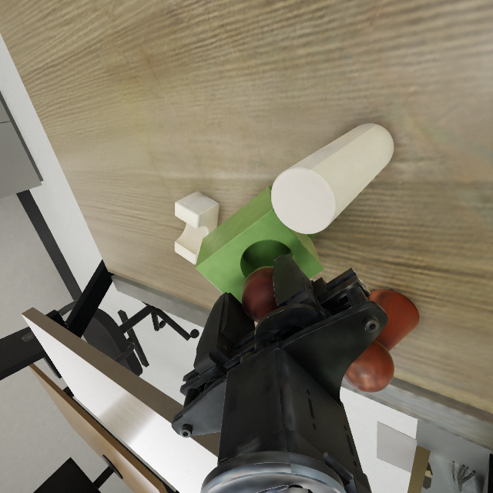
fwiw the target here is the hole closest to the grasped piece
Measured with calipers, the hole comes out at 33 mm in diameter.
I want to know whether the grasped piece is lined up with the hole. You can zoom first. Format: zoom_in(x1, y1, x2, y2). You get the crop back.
zoom_in(190, 190, 330, 330)
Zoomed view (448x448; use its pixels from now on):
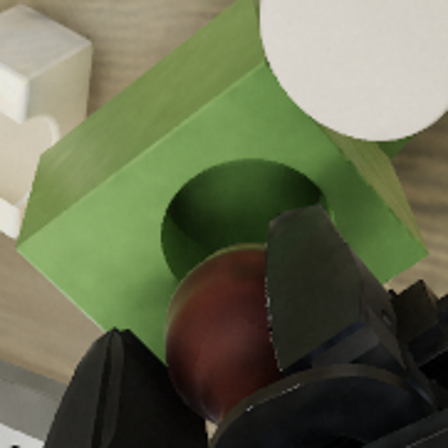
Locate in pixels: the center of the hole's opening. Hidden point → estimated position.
x=248, y=236
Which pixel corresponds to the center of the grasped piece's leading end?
x=252, y=300
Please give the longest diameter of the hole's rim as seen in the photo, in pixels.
175
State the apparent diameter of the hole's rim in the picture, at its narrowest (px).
149
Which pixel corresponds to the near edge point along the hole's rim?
x=239, y=159
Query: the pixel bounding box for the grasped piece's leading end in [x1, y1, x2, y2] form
[185, 240, 319, 357]
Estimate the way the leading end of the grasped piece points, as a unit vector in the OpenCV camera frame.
[0.06, -0.40, 0.91]
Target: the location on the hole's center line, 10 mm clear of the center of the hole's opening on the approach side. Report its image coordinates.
x=251, y=265
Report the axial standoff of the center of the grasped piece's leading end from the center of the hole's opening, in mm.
1.9
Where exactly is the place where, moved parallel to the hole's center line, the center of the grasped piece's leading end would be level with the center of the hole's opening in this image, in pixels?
x=251, y=295
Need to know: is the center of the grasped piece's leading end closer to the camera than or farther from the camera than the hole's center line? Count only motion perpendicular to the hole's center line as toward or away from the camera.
Farther
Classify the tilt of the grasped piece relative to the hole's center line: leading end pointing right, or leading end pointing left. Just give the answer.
Right
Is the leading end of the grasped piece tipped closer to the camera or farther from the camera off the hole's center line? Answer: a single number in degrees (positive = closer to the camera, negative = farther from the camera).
-5
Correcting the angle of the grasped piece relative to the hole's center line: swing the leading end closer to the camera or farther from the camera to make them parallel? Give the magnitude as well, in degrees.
5° closer
